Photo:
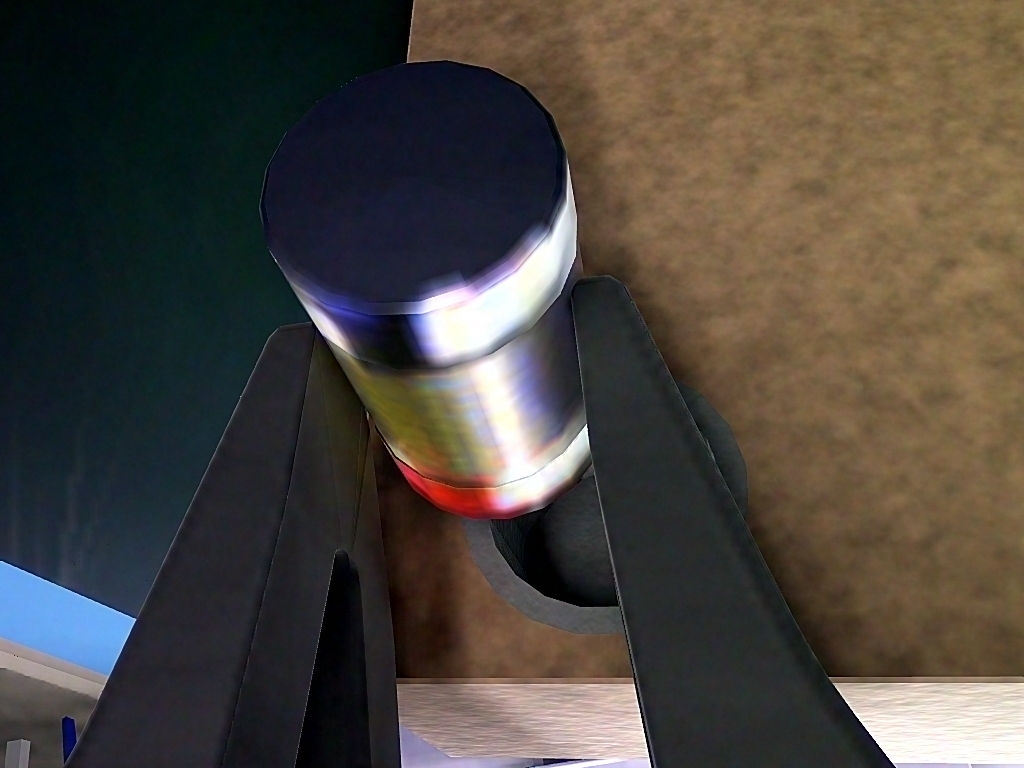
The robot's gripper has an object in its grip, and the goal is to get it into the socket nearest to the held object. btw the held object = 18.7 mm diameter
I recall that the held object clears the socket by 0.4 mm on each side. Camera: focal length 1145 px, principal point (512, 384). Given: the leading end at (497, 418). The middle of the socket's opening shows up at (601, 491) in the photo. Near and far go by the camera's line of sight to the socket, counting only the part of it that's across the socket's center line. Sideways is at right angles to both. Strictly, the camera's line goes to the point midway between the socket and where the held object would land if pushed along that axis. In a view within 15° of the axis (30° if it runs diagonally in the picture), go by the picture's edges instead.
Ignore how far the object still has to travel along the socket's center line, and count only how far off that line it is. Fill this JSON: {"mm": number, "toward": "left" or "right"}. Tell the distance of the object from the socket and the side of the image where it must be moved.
{"mm": 5, "toward": "right"}
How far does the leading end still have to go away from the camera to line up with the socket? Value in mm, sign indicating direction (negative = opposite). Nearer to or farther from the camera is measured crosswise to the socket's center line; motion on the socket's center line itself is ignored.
-9
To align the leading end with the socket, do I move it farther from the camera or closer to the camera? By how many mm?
closer, 9 mm
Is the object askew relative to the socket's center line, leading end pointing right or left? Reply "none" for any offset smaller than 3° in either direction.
left
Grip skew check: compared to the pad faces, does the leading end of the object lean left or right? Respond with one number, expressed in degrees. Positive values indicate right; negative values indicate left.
1
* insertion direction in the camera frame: [0.21, 0.45, 0.87]
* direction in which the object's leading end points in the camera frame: [0.15, 0.45, 0.88]
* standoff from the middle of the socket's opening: 2 mm
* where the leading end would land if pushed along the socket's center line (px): (502, 427)
